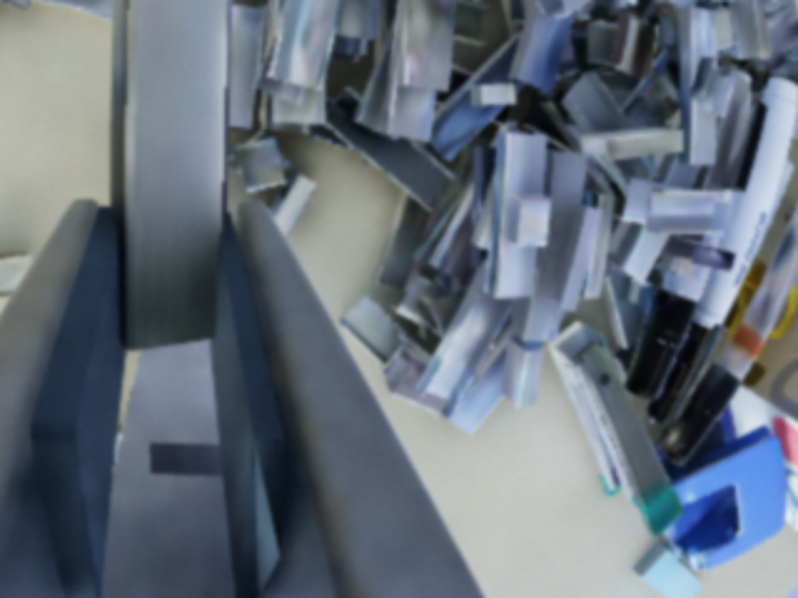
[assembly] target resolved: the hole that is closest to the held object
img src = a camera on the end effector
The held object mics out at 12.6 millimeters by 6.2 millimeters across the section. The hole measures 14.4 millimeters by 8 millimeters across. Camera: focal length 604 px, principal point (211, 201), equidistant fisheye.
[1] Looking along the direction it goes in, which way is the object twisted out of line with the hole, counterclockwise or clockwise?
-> It's twisted 26° counterclockwise out of line.

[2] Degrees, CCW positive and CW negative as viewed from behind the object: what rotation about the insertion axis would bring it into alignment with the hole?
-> -26°

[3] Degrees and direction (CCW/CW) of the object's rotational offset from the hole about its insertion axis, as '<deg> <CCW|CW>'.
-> 26 CCW

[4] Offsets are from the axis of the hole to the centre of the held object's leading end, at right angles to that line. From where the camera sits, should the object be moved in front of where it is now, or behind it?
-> behind

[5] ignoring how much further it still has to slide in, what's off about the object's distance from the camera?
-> it's too close

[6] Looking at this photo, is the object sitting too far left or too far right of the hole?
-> It's sitting too far left.

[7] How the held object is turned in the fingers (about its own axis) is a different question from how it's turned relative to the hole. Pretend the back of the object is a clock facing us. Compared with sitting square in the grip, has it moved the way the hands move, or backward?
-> It has moved backward, 23°.

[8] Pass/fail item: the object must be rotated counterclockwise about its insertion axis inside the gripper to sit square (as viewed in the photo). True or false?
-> False
